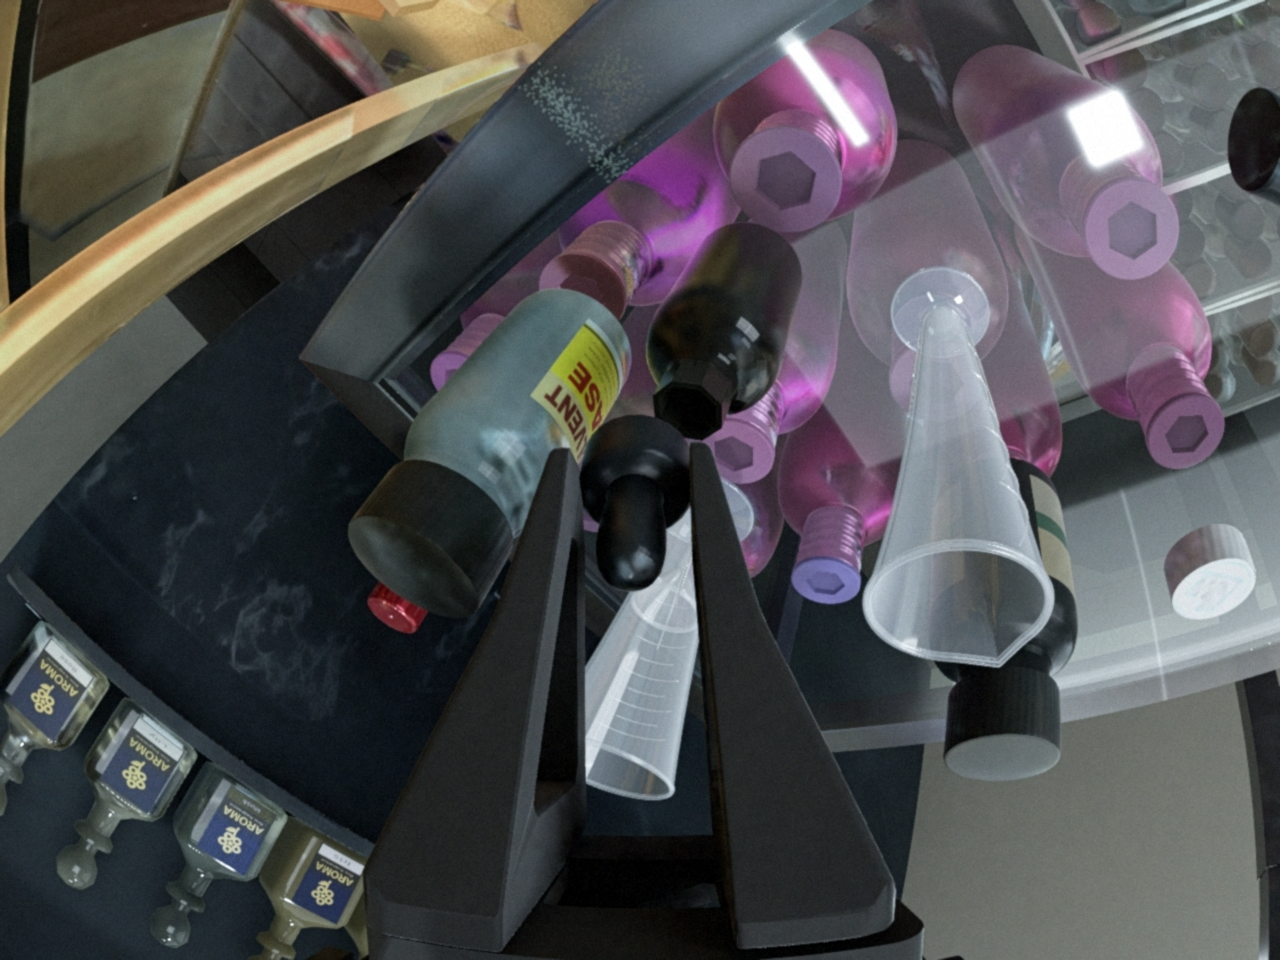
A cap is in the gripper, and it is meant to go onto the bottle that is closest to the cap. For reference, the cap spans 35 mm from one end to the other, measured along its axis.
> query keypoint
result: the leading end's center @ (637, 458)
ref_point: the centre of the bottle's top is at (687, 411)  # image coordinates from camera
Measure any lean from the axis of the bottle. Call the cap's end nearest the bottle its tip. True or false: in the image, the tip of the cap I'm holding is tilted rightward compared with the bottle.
False
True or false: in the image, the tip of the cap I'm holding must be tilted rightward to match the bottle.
True
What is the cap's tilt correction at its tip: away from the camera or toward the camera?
The tip needs 15.1° toward the camera.
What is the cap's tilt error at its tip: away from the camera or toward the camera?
The tip is off by 15.1° away from the camera.
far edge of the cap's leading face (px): (622, 499)
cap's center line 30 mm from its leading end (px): (630, 558)
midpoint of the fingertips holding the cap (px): (631, 456)
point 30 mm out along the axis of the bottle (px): (645, 505)
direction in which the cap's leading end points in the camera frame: [0.04, -0.58, 0.82]
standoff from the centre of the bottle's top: 19.9 mm
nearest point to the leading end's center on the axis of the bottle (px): (661, 470)
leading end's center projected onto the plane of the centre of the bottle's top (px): (666, 401)
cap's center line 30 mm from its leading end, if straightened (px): (582, 572)
